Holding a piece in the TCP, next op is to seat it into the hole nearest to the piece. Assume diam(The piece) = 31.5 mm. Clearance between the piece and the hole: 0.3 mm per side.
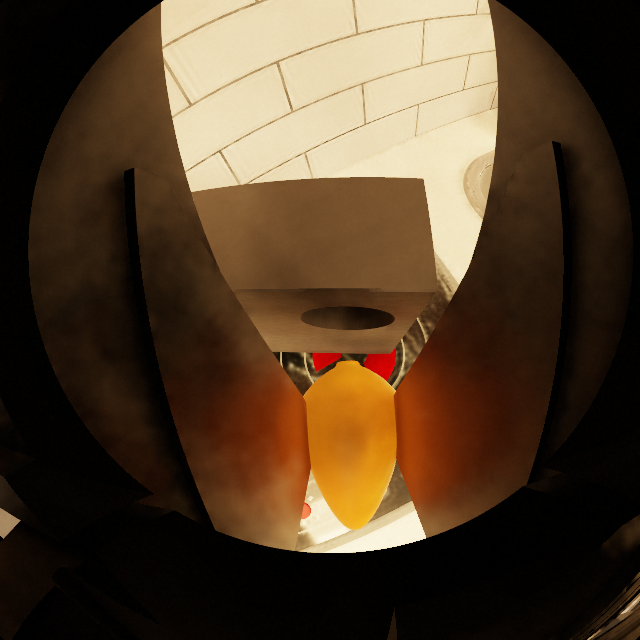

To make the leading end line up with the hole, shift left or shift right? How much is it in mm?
0.3 mm left

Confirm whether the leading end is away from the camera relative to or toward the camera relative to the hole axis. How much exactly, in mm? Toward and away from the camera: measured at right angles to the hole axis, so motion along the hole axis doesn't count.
1.8 mm toward

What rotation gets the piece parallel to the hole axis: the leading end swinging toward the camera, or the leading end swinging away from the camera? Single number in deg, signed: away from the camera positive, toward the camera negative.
0

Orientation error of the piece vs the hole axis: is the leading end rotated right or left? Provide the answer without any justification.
Left

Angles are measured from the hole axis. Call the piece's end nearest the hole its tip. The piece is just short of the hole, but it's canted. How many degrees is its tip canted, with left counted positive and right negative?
+5°

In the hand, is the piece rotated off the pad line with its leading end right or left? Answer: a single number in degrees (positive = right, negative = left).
0

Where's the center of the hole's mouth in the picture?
[347, 319]

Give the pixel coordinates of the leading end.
[347, 361]

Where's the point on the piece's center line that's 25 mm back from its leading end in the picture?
[352, 438]

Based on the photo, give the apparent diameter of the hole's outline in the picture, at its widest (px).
95

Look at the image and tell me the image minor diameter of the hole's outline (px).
24

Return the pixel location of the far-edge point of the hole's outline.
[347, 330]

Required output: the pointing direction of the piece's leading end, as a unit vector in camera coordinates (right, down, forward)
[-0.05, -0.97, 0.25]

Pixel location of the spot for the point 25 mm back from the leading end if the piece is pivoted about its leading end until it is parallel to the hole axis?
[344, 438]

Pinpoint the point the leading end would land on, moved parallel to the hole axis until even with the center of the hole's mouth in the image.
[348, 318]
